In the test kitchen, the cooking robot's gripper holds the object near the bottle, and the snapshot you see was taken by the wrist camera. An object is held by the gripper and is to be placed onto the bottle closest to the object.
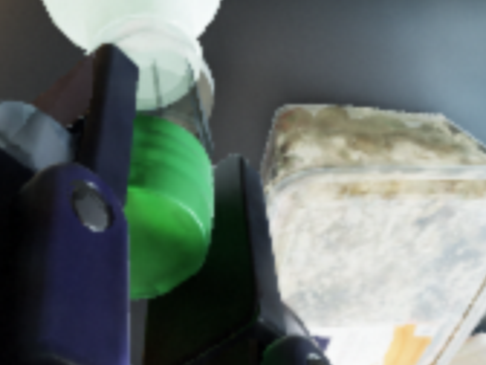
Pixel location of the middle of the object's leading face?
(136, 170)
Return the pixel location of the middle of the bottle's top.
(155, 153)
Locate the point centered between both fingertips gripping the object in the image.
(148, 144)
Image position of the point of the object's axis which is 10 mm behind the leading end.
(130, 212)
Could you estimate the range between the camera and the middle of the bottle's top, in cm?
11.5 cm
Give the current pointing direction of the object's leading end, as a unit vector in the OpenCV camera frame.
[0.01, -0.56, 0.83]
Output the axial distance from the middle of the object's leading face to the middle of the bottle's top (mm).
4.1 mm
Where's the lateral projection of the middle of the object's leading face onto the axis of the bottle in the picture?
(157, 169)
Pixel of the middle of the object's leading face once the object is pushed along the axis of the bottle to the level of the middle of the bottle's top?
(135, 154)
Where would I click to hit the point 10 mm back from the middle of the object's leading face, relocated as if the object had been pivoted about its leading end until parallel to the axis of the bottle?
(140, 215)
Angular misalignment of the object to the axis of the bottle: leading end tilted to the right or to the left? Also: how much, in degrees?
right, 8°
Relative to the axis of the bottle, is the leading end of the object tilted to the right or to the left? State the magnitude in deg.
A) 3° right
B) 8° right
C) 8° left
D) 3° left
B
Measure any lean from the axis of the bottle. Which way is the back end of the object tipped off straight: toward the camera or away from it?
The back end is tipped toward the camera.
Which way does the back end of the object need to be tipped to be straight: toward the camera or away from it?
The back end needs to be tipped away from the camera.
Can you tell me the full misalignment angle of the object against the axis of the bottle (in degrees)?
9°
